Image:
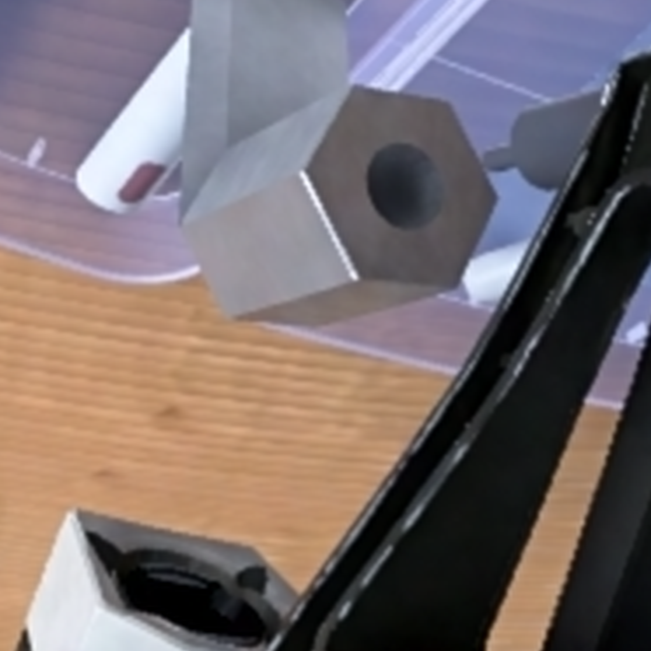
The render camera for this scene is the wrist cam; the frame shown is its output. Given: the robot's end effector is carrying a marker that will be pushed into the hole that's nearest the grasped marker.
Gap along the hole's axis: 13 mm
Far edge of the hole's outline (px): (439, 172)
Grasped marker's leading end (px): (485, 162)
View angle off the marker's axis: 41 deg

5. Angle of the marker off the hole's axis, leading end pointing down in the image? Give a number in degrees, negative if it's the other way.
-6

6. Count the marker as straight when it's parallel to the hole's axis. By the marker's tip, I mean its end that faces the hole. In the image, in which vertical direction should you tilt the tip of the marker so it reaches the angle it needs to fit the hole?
Down
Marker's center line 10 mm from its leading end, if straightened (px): (539, 140)
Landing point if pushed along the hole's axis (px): (421, 187)

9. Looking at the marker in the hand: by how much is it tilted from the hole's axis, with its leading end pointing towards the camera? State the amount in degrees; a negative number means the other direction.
3
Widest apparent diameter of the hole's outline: 90 px
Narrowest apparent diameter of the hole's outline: 74 px
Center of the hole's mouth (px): (405, 186)

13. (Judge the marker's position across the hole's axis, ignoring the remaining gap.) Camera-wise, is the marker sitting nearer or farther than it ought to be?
farther

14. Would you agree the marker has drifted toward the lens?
No
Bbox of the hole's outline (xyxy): [366, 142, 443, 230]
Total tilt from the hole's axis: 7 deg
